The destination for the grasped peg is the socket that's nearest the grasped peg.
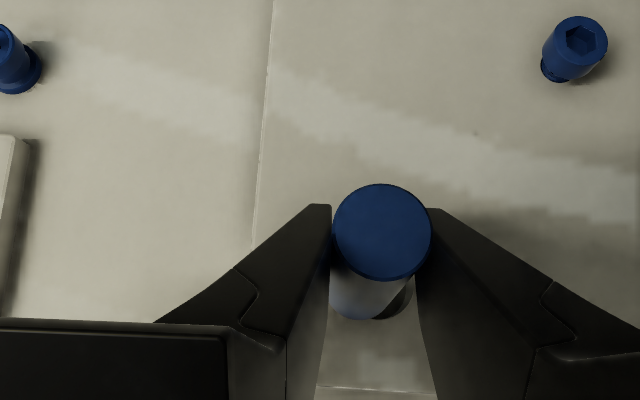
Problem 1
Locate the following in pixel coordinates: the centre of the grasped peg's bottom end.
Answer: x=358, y=285
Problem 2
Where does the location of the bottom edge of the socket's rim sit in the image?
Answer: x=379, y=319
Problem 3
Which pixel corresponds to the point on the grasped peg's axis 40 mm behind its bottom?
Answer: x=376, y=244
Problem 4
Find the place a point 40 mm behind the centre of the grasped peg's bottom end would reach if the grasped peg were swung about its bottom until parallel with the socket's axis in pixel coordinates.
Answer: x=372, y=264
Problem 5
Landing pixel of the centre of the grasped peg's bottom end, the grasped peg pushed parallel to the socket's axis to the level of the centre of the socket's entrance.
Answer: x=358, y=286
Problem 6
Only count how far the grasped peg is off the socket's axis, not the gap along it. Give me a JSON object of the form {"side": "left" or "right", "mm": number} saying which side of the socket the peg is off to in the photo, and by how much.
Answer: {"side": "left", "mm": 4.8}
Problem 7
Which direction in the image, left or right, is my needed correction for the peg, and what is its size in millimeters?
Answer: Right, 4.8 mm
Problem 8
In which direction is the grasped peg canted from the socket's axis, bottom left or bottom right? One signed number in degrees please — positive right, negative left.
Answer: -1.2
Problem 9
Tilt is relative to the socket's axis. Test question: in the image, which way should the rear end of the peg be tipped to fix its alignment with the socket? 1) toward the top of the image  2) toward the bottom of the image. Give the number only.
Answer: 2
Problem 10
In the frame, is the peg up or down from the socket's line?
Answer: It's down from the line in the frame.
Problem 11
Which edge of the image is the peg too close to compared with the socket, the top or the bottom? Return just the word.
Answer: bottom
